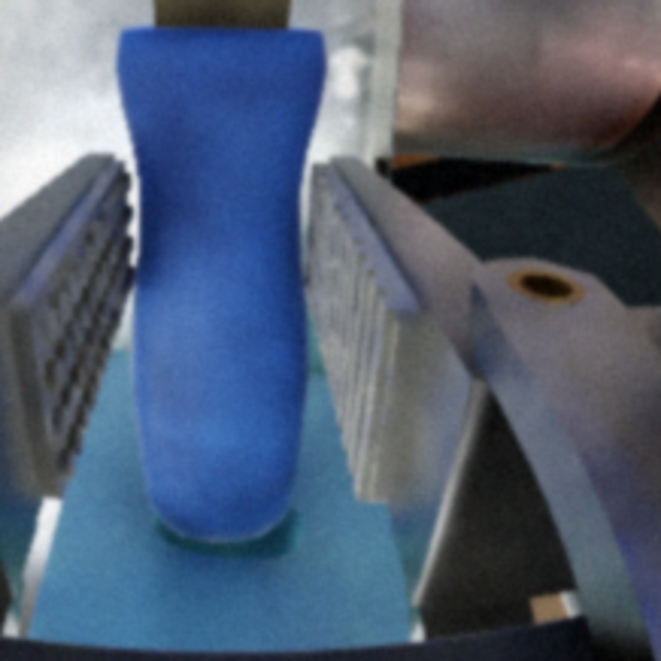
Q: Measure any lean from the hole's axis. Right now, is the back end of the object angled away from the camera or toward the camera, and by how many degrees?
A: Toward the camera, 2 degrees

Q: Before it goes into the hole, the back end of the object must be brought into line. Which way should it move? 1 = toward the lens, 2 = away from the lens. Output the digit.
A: 2

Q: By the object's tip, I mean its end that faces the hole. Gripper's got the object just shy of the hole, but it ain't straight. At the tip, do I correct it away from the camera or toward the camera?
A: Toward

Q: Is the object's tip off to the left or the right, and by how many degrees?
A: The right, 8°

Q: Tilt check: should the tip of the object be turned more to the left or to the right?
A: left

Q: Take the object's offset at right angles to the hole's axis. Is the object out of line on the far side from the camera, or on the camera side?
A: On the camera side, 4 mm.

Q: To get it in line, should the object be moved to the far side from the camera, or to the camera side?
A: To the far side from the camera, 4 mm.

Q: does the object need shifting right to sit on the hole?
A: yes
